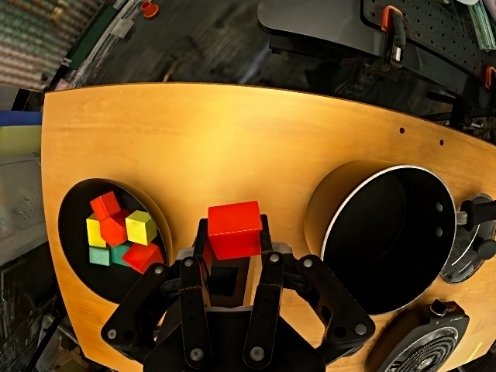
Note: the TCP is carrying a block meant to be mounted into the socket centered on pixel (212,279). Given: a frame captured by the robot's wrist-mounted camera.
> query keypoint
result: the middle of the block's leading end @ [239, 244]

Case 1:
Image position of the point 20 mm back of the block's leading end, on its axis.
[236, 229]
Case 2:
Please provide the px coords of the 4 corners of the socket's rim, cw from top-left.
[194, 264], [238, 267], [233, 296], [185, 291]
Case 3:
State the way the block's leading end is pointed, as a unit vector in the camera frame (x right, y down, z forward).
[0.09, 0.71, 0.70]
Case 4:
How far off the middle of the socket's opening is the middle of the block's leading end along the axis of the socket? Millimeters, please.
30.8 mm
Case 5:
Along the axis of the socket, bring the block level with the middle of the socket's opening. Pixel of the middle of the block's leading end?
[243, 268]
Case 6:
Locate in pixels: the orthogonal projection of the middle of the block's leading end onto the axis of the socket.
[204, 256]
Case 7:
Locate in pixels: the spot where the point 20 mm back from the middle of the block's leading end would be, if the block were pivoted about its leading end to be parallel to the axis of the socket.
[236, 225]
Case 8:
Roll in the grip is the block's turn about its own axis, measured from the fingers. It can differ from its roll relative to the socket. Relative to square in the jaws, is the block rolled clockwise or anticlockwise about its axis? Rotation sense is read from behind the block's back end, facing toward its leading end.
anticlockwise
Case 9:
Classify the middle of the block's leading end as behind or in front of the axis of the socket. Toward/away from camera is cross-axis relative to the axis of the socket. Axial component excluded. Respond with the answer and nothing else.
behind
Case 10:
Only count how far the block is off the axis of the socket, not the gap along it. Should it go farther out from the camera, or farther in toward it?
Farther in toward the camera, 4.0 mm.
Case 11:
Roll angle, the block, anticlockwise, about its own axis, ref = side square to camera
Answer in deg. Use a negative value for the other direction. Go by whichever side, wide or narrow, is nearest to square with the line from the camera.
-6
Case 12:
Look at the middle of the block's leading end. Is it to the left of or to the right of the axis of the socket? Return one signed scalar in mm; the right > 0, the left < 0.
29.1
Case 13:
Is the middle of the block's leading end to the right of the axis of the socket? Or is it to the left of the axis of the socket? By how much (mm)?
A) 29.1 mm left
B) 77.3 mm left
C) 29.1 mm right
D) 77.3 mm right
C
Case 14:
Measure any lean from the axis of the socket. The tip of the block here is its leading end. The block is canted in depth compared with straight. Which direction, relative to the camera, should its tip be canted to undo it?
Toward the camera
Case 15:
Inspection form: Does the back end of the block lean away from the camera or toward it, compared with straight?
The back end leans 13° toward the camera.
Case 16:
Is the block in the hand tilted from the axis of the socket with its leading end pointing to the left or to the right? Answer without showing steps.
right
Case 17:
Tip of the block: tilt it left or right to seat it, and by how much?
Left by 3°
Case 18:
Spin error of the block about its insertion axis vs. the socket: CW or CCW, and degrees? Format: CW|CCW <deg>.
CCW 12
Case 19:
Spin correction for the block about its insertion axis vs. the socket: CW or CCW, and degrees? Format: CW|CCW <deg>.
CW 12
